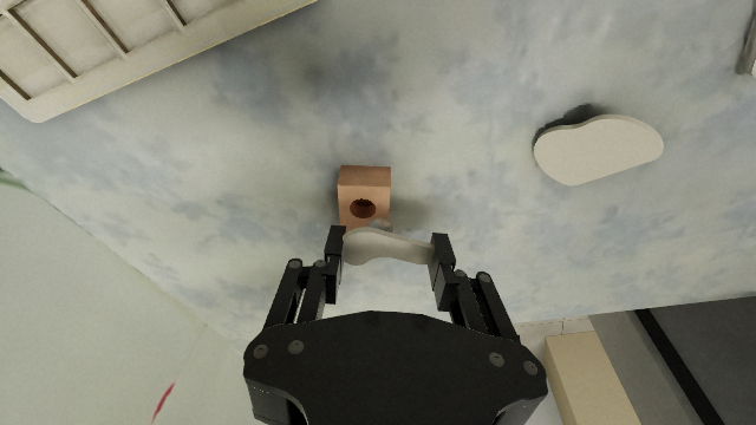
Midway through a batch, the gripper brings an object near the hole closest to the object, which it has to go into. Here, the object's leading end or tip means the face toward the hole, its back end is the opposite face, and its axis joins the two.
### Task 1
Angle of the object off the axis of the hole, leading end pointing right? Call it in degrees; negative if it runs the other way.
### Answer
-1
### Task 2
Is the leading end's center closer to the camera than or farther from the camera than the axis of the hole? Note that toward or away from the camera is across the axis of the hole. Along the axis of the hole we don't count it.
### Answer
Closer
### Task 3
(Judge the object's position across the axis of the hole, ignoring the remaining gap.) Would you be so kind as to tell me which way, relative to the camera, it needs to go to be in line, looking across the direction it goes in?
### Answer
Away from the camera
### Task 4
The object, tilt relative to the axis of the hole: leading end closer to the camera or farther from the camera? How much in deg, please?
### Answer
Closer, 1 degree
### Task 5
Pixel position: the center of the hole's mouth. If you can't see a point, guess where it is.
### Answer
[362, 208]
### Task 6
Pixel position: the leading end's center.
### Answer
[380, 223]
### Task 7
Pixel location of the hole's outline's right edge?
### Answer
[376, 209]
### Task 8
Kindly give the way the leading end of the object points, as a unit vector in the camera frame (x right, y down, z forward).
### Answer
[0.01, -0.69, 0.72]
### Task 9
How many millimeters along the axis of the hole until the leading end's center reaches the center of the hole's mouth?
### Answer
12.3 mm
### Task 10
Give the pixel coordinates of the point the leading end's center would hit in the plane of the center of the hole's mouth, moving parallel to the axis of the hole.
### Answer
[381, 207]
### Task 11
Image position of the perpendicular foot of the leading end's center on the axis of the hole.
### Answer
[361, 225]
